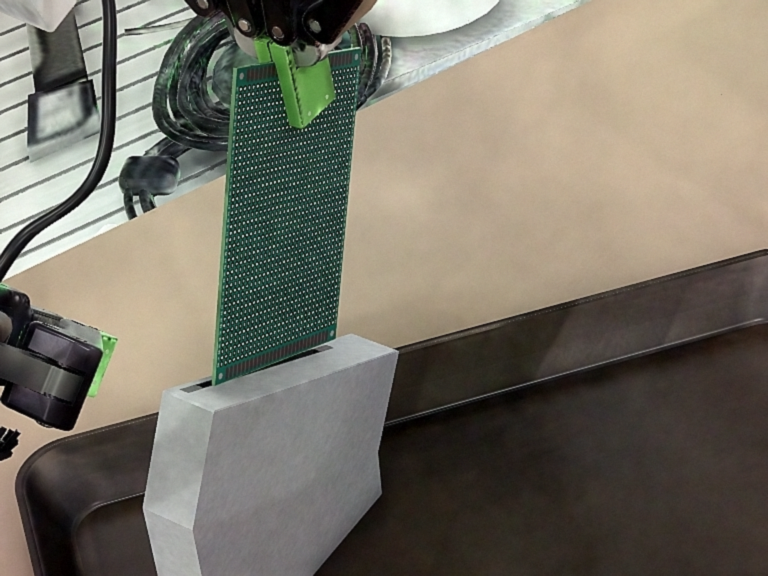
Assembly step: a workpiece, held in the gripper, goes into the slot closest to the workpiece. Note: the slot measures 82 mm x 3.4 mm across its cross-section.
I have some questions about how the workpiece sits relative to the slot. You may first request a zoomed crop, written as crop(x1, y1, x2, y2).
crop(20, 90, 470, 540)
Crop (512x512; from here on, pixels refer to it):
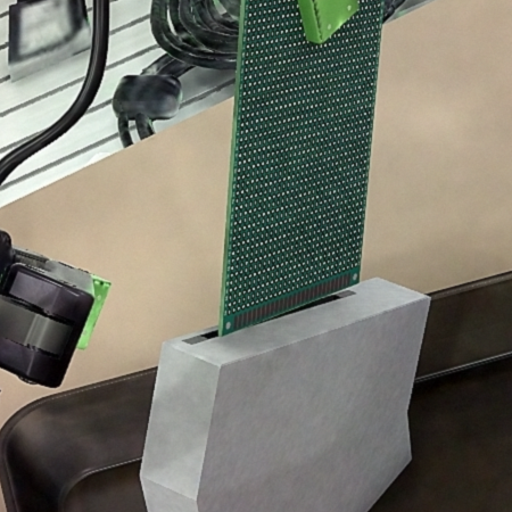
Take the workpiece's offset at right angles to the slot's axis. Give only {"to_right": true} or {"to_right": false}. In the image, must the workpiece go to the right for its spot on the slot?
{"to_right": false}
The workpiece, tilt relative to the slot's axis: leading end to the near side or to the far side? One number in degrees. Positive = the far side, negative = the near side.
1
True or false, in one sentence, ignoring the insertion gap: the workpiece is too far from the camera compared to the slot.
False, it is not too far from the camera.
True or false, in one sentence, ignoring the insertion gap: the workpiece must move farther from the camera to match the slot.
True, it must move farther from the camera.
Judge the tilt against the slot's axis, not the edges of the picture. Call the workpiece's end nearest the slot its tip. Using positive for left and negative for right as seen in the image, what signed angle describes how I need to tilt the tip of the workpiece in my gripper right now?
6°
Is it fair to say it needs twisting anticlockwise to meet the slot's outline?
Yes
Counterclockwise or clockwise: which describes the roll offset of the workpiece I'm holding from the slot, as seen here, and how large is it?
Clockwise, 2°.
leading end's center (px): (291, 308)
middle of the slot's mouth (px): (274, 315)
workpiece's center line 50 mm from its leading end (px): (302, 168)
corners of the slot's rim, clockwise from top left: (200, 335), (334, 294), (342, 297), (208, 338)
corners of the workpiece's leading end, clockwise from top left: (217, 336), (355, 282), (359, 283), (221, 337)
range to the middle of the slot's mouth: 71.8 cm
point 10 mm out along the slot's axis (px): (279, 288)
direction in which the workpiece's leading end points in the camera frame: [-0.09, 0.95, 0.29]
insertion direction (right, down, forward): [-0.19, 0.94, 0.27]
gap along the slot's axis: 5.0 mm
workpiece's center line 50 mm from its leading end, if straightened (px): (317, 170)
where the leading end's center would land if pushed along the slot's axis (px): (289, 322)
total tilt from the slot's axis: 6°
